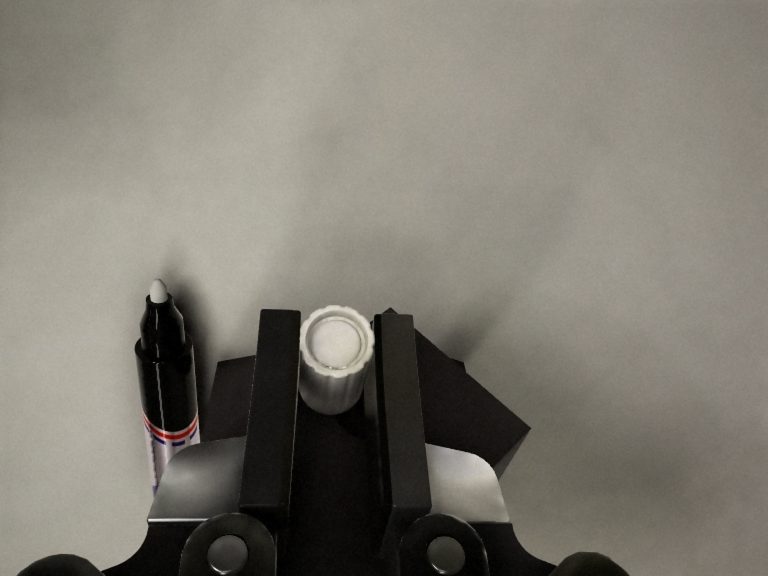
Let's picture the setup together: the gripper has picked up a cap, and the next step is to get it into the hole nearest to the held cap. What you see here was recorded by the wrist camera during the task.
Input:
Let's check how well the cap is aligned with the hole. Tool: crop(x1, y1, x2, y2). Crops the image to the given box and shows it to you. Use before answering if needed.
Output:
crop(200, 150, 500, 450)
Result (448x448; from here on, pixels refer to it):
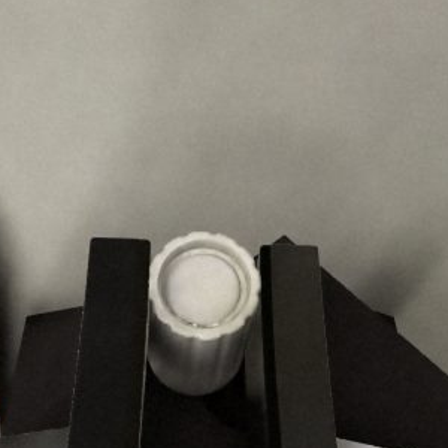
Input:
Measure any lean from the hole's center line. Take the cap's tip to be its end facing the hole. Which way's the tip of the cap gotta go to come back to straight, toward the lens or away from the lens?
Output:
Toward
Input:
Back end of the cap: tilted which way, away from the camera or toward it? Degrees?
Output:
Toward the camera, 16°
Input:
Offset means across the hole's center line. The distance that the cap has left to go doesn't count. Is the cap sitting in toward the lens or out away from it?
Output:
out
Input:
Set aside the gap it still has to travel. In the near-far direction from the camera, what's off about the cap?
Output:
It's too far from the camera.
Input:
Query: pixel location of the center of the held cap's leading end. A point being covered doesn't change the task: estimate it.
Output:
[195, 347]
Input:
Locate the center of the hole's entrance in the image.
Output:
[250, 385]
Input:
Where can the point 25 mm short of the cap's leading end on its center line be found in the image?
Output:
[203, 290]
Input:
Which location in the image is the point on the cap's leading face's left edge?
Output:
[147, 339]
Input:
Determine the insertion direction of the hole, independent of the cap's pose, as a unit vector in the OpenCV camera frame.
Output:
[-0.13, 0.63, 0.77]
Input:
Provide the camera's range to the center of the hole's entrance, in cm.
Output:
14.1 cm
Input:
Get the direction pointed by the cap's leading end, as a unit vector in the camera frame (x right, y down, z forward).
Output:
[-0.11, 0.39, 0.91]
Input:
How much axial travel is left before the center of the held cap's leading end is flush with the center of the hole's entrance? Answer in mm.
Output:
3.2 mm
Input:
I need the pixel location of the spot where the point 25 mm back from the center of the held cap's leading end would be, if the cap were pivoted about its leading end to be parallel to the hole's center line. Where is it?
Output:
[209, 237]
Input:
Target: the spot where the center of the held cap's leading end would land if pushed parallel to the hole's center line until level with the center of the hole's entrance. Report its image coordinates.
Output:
[194, 359]
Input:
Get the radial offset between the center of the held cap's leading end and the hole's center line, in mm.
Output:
8.8 mm
